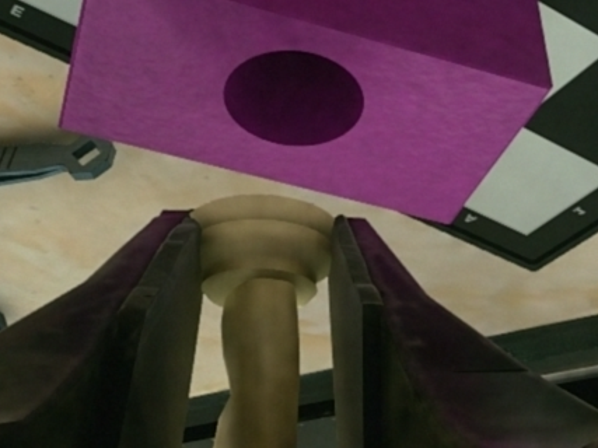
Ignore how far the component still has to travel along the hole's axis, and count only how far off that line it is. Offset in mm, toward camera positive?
2.1 mm

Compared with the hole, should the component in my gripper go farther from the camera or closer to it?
It should go farther from the camera.

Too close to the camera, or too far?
Too close.

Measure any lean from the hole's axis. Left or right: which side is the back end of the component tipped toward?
Right

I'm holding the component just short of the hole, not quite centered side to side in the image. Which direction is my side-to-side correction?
Rightward.

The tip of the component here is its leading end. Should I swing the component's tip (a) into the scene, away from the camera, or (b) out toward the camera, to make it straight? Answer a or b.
a
